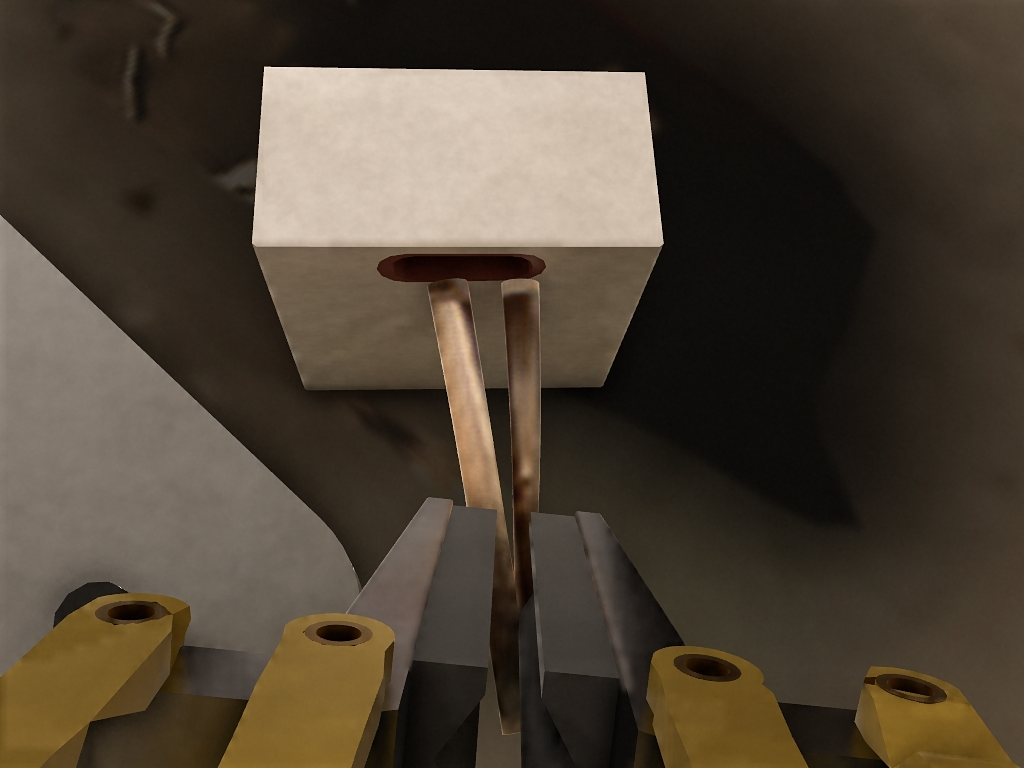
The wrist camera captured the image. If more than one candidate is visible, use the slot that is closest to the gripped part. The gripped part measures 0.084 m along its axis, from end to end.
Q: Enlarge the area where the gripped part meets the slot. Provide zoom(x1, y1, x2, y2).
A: zoom(180, 208, 740, 768)
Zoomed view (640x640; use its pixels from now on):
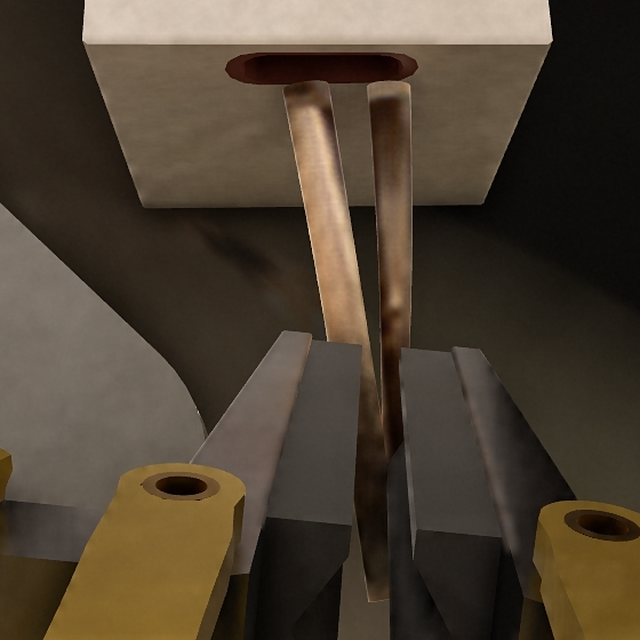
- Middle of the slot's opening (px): (322, 69)
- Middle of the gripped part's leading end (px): (346, 82)
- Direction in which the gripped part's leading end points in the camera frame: [-0.10, -0.91, 0.40]
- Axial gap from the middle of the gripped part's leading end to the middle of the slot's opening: 1.6 mm
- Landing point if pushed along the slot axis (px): (345, 74)
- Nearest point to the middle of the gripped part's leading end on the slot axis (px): (322, 77)
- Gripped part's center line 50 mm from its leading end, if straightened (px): (354, 369)
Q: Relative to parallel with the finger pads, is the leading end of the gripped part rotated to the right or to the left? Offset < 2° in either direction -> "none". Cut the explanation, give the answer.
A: Left
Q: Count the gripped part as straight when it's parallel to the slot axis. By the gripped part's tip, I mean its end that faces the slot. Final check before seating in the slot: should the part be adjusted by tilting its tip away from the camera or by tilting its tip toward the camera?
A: It should be adjusted by tilting its tip 2° toward the camera.
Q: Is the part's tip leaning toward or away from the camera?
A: It's leaning away from the camera.
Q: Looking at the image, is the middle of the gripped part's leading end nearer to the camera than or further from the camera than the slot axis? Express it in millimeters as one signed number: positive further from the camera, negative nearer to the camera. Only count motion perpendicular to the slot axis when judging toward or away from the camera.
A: 2.3
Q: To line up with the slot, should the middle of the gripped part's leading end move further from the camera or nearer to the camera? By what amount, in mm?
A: Nearer, 2.3 mm
